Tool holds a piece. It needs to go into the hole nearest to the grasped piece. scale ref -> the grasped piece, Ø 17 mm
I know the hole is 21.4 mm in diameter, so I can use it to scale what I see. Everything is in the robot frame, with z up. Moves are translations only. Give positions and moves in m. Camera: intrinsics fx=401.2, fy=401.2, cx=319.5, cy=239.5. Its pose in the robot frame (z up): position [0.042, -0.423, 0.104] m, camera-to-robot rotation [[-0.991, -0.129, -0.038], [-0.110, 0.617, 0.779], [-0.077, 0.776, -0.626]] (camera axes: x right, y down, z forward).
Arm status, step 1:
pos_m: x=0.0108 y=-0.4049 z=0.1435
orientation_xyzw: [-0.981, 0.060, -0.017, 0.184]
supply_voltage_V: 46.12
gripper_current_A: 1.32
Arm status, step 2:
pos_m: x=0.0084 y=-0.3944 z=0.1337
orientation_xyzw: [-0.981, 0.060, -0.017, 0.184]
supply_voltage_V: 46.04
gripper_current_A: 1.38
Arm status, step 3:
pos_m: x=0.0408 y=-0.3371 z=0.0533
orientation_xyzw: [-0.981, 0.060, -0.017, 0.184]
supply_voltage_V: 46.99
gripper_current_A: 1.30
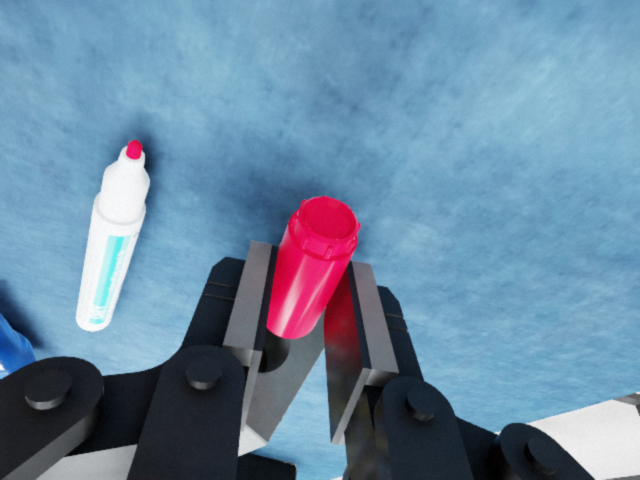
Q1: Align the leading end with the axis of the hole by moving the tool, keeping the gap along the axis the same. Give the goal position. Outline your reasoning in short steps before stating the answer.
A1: Now at x=0.0408 y=-0.3371 z=0.0533
Move by x=0.0008 y=-0.0003 z=0.0016
x: 0.0408 + 0.0008 = 0.0416
y: -0.3371 - 0.0003 = -0.3374
z: 0.0533 + 0.0016 = 0.0549
So: x=0.0416 y=-0.3374 z=0.0549
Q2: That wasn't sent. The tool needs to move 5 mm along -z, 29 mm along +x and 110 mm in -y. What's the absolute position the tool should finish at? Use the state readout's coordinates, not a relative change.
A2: x=0.0698 y=-0.4471 z=0.0483
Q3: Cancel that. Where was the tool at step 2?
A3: x=0.0084 y=-0.3944 z=0.1337
